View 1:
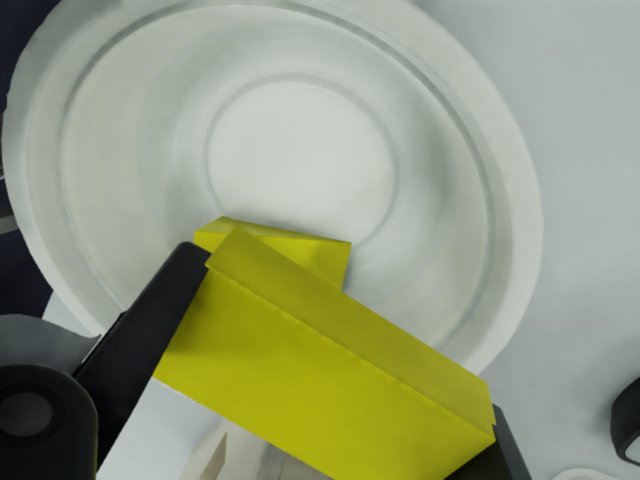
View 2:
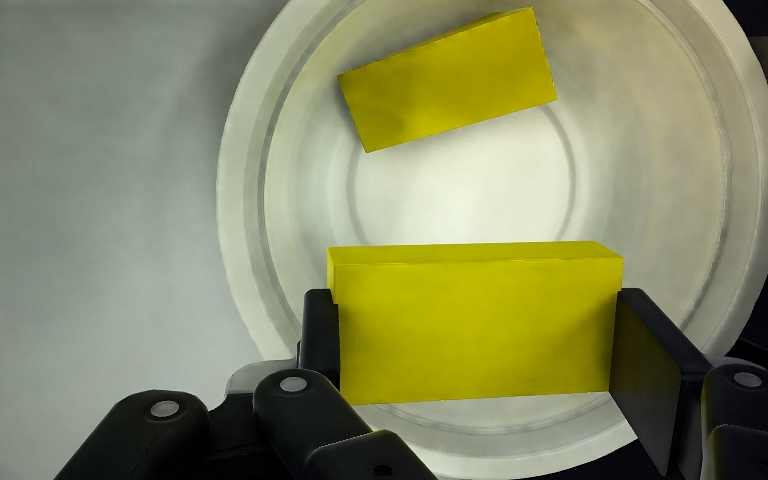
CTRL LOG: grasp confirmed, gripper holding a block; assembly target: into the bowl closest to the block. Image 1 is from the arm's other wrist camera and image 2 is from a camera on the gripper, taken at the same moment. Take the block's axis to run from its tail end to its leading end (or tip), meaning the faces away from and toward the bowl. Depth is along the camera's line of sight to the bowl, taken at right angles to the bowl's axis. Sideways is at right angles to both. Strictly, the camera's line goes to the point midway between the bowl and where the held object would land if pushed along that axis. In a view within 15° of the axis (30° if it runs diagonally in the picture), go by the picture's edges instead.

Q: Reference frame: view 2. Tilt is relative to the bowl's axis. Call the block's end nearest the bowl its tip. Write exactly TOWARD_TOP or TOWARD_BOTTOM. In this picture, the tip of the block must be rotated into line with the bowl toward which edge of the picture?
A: TOWARD_BOTTOM
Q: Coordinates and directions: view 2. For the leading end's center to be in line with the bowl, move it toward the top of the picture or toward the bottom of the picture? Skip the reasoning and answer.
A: Up
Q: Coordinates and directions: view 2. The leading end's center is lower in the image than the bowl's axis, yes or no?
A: Yes
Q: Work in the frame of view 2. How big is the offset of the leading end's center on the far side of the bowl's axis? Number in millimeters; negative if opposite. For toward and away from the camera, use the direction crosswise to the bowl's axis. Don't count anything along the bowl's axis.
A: -8.4
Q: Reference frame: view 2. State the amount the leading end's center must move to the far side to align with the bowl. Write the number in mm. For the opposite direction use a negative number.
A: 8.4
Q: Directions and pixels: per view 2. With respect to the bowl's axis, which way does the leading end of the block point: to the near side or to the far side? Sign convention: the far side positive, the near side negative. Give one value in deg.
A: -3.8
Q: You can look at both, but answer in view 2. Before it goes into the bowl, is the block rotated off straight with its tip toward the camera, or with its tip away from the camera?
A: It's rotated with its tip toward the camera.
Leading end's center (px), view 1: x=326, y=351
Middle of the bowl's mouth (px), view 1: x=252, y=260
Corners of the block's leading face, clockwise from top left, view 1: x=234, y=223, x=488, y=381, x=399, y=453, x=176, y=323
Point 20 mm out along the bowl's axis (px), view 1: x=227, y=305
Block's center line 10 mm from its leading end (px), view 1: x=318, y=386
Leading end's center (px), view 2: x=462, y=308
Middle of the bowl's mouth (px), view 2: x=512, y=204
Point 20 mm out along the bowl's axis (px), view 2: x=537, y=212
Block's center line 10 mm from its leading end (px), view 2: x=474, y=323
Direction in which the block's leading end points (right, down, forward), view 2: [-0.15, -0.23, 0.96]
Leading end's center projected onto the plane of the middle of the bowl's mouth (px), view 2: x=431, y=277
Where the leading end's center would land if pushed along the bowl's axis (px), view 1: x=350, y=256
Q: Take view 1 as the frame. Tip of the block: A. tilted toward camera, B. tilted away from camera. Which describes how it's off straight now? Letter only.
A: B
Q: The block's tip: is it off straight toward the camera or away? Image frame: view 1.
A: Away, by 5.4°.
